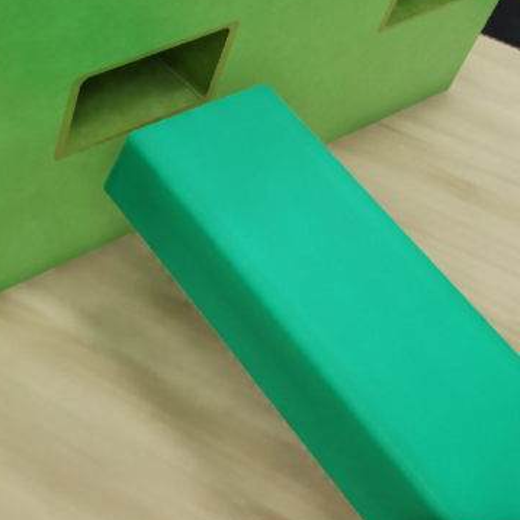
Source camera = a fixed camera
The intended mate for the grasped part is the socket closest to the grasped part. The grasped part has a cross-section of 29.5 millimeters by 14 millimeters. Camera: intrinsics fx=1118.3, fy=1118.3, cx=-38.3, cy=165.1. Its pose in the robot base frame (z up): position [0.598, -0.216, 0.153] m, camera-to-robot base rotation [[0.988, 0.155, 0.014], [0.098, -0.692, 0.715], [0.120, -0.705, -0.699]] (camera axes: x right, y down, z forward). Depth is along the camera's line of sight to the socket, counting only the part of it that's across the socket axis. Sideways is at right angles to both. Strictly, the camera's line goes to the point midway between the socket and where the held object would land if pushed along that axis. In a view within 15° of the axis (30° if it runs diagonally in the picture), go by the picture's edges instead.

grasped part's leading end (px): (183, 132)
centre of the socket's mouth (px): (147, 90)
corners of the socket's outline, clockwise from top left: (81, 79), (231, 26), (205, 98), (62, 155)
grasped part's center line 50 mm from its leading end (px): (404, 391)
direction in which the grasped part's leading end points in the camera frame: [-0.52, -0.72, 0.45]
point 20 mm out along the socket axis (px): (232, 169)
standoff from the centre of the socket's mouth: 9.1 mm
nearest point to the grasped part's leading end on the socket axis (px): (184, 124)
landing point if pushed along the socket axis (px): (146, 98)

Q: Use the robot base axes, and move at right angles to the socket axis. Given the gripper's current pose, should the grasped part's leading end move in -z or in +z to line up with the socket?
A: +z

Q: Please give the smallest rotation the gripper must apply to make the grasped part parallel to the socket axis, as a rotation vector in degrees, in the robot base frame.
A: [-6, -5, 1]

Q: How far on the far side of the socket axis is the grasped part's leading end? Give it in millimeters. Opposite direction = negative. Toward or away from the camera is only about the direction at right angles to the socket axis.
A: +1.6

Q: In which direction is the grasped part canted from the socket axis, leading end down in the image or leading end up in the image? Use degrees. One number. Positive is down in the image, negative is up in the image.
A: -6

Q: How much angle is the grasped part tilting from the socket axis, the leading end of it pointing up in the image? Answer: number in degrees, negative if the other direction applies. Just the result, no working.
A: +6

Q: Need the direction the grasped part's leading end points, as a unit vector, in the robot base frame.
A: [-0.62, 0.78, 0.13]

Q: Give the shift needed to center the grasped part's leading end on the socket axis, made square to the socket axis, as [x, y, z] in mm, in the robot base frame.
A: [-0.3, -0.2, 1.9]

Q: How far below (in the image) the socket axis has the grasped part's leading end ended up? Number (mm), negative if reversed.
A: +1.1

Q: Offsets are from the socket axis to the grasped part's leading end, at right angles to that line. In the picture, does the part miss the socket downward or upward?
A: It misses downward in the picture.

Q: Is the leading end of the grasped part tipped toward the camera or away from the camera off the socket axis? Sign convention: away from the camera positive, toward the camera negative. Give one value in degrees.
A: -5
